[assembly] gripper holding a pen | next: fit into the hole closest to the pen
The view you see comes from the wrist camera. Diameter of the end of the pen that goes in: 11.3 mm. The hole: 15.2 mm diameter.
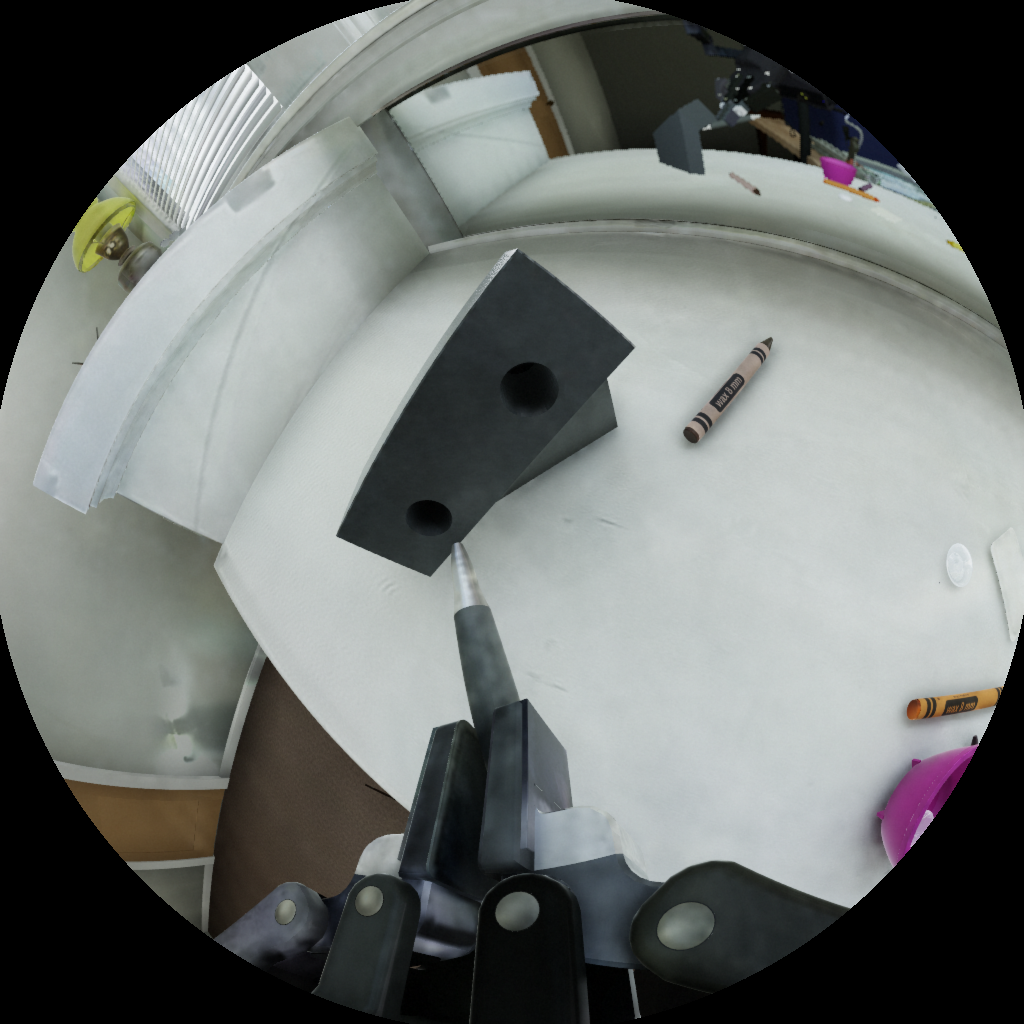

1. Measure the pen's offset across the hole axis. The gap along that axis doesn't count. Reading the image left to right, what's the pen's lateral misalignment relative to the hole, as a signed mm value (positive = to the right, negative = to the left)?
+9.6 mm
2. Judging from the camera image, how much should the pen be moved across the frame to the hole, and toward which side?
9.6 mm toward the left
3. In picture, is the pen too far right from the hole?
Yes
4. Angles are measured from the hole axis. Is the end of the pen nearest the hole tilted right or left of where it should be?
left
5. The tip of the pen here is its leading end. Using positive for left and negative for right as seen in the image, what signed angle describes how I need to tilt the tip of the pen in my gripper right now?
-11°
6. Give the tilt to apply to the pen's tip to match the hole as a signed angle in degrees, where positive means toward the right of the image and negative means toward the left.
+11°
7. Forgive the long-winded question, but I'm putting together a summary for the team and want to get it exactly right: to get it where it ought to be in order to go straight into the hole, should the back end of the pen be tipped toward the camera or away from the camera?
Toward
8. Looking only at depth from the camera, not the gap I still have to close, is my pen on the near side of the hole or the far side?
It's on the far side.
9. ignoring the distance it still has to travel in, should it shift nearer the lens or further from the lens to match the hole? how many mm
nearer the lens, 1.0 mm
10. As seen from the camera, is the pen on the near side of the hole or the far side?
far
